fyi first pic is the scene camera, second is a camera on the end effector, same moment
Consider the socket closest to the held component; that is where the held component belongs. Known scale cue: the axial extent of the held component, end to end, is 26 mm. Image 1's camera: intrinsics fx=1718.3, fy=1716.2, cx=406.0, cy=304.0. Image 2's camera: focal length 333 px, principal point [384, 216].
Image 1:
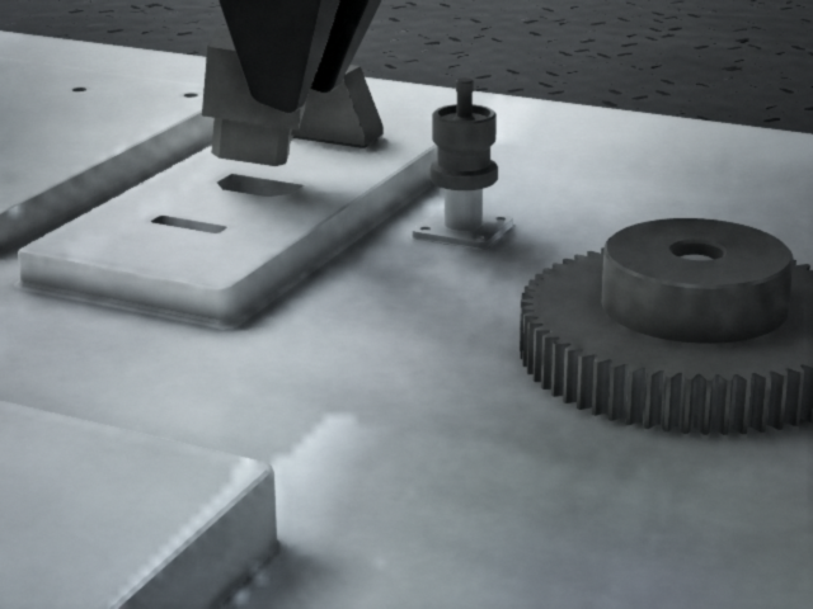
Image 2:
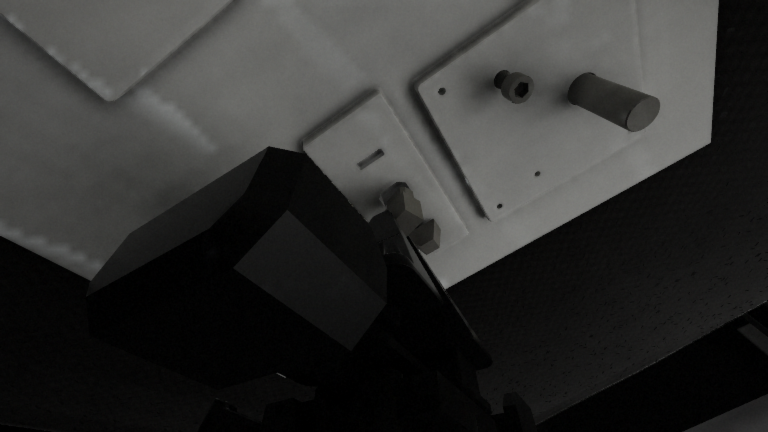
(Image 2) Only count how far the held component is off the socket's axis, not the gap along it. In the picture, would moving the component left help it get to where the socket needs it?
Yes
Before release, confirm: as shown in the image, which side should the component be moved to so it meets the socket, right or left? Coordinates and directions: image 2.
Left
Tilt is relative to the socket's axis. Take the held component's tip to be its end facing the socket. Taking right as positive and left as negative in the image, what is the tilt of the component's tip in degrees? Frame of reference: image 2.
9°
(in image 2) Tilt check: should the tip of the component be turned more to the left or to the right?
left
